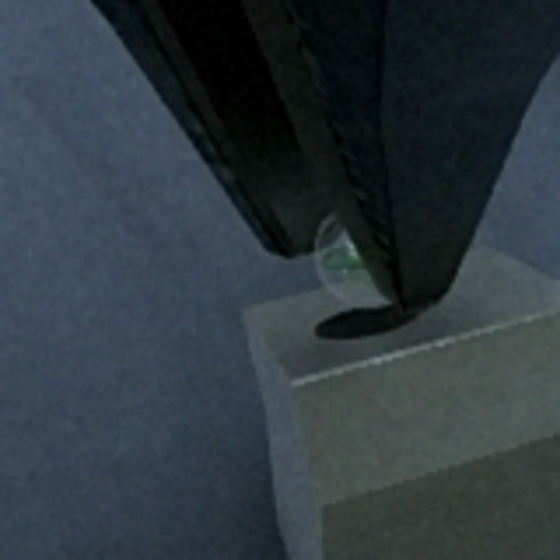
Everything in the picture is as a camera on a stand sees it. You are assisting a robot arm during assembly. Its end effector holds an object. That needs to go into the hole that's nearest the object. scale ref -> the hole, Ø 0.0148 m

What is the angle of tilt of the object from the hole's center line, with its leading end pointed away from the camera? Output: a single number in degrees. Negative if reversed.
+2
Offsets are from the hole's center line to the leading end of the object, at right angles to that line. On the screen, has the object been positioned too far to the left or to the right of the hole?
It has been positioned too far to the right.
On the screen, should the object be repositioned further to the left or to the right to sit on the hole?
It should be repositioned further to the left.
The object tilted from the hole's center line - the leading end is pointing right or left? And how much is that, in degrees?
0°
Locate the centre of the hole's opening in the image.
(366, 320)
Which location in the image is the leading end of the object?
(378, 304)
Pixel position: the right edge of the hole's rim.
(420, 309)
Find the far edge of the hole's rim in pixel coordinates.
(364, 305)
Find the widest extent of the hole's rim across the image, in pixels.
109 px
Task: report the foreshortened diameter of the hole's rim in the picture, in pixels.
31 px
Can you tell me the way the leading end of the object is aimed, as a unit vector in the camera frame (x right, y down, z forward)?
[0.16, 0.88, 0.44]
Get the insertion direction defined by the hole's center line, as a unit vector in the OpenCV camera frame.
[0.17, 0.89, 0.41]
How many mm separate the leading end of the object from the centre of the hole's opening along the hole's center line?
2.6 mm
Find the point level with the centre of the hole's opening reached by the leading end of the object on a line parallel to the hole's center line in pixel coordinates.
(382, 323)
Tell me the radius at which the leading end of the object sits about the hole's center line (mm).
3.2 mm
